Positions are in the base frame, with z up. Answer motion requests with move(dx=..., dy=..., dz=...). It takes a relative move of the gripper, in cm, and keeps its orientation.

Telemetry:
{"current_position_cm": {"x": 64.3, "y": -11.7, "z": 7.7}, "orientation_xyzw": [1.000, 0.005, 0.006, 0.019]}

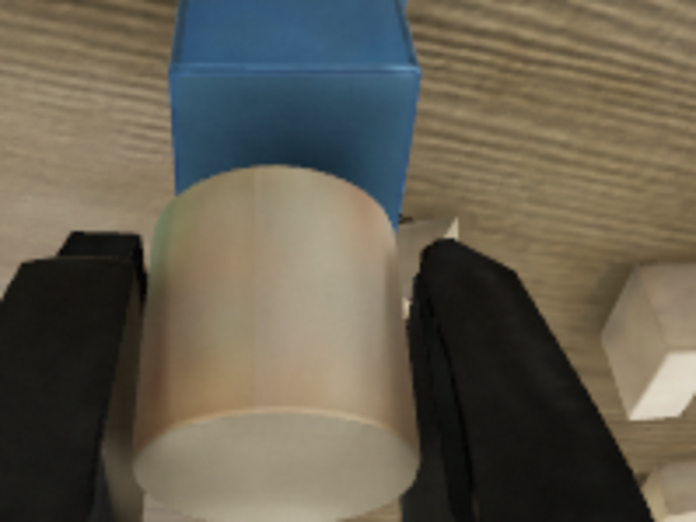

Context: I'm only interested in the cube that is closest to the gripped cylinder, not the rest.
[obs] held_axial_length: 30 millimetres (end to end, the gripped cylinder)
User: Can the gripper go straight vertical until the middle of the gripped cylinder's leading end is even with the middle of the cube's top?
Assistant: move(dx=0.0, dy=0.0, dz=-0.9)
